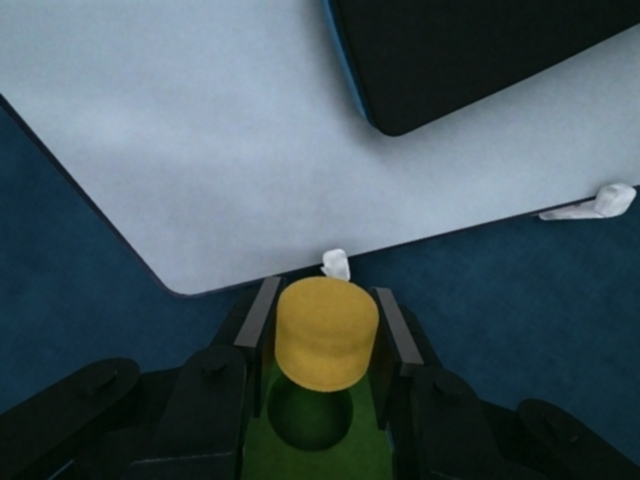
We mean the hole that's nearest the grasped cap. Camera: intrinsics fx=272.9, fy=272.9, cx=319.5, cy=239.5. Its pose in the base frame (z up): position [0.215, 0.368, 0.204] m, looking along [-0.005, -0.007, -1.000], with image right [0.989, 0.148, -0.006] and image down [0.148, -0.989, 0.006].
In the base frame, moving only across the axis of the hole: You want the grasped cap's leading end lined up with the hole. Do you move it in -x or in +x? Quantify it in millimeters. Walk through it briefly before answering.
Move right ≈ -0.6 mm, along [1.00, -0.03, 0.07]
Move away from the camera ≈ 3.4 mm, along [0.08, 0.43, -0.90]
x: -0.6 × 1.0 + 3.4 × 0.08 = -0.3 mm
Answer: -x, 0.3 mm
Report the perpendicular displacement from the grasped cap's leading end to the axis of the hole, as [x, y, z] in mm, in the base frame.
[-0.3, 1.5, -3.1]
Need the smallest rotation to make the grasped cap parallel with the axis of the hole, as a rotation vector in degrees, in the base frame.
[0, 1, -1]
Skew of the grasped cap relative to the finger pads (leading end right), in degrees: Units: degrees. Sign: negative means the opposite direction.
0
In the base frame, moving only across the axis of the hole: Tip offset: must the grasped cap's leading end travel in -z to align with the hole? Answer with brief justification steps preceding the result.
Move right ≈ -0.6 mm, along [1.00, -0.03, 0.07]
Move away from the camera ≈ 3.4 mm, along [0.08, 0.43, -0.90]
z: -0.6 × 0.07 + 3.4 × -0.9 = -3.1 mm
Answer: yes
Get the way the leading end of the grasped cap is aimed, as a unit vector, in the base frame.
[0.03, -0.91, -0.42]
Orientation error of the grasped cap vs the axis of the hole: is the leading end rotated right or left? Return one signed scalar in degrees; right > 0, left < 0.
2
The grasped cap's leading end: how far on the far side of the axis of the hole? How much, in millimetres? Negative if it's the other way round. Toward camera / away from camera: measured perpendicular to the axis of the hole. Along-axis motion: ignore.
-3.4
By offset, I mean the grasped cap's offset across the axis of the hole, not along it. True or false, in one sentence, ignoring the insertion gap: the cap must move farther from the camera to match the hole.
True, it must move farther from the camera.
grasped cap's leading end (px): (322,348)
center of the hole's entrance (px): (310,402)
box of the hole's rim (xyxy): [266, 365, 353, 451]
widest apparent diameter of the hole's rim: 88 px
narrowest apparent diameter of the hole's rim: 83 px
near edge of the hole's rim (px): (301,450)
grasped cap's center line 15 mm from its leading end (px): (327,312)
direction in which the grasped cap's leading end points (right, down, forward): [-0.10, 0.90, 0.43]
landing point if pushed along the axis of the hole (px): (310,411)
